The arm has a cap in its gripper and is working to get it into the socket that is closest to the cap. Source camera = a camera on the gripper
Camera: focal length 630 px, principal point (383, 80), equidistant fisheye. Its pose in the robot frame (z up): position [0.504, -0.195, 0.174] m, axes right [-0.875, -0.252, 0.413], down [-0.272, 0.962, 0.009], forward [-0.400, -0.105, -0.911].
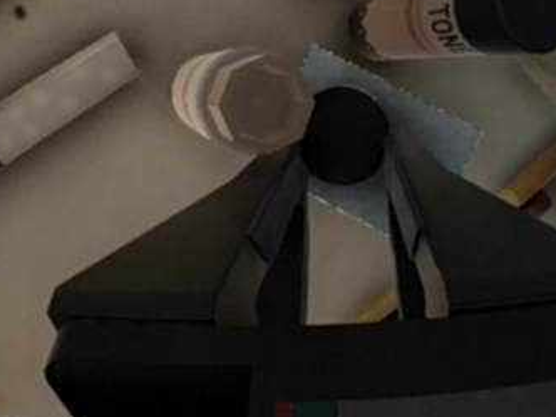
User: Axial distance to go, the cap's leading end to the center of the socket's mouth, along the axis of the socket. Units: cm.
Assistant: Hard to tell when looking along the axis: about 0.00 to 1.20 cm. A look from the side would help.
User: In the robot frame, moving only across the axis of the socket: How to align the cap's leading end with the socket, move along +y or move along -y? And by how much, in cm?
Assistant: 0.22 cm +y
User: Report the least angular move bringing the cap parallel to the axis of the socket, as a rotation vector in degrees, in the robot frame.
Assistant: [6, 5, -3]
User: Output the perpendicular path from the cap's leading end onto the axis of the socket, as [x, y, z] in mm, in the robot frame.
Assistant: [-0.1, 2.2, 0.0]
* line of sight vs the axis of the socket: 6 deg
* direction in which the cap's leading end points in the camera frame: [-0.03, -0.01, 1.00]
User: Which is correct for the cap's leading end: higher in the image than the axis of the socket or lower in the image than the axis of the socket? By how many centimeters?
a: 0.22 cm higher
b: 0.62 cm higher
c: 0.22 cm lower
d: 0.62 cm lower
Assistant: a
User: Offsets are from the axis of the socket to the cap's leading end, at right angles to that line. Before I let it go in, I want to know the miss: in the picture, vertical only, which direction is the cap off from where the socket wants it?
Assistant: Up
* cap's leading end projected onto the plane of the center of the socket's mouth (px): (344, 127)
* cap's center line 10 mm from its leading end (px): (342, 131)
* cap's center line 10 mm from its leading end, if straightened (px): (339, 125)
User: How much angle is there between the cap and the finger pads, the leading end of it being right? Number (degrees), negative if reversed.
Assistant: 0
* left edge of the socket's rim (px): (298, 136)
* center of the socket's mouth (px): (342, 136)
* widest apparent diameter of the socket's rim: 88 px
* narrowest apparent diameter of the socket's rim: 87 px
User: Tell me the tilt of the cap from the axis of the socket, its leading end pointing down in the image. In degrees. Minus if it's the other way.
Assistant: -7
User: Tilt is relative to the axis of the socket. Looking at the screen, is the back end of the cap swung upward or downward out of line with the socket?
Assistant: downward
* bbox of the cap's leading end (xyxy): [301, 84, 386, 169]
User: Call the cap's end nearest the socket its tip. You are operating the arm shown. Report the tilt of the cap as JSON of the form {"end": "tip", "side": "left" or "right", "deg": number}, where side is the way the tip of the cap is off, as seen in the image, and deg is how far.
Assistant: {"end": "tip", "side": "left", "deg": 4}
